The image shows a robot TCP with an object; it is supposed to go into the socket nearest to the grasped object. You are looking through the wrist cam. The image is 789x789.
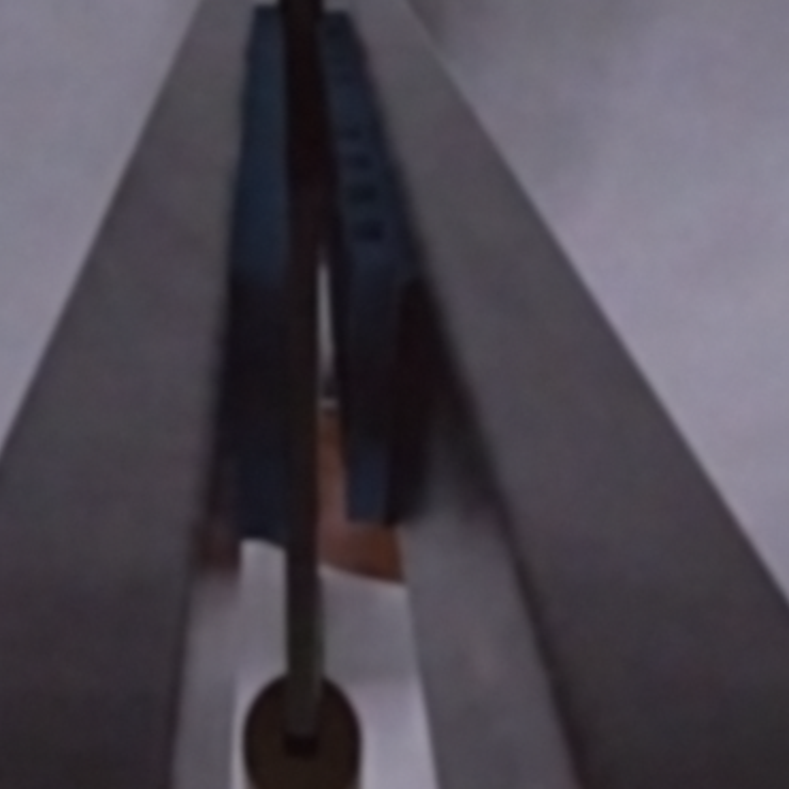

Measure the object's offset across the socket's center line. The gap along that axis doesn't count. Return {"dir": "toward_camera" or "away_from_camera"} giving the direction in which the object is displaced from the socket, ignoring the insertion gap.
{"dir": "away_from_camera"}
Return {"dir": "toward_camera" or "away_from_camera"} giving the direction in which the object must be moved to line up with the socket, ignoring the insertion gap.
{"dir": "toward_camera"}
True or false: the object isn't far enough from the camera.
False
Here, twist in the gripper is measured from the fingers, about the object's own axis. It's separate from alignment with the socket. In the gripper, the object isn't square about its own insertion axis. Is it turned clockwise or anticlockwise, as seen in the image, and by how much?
clockwise, 9°
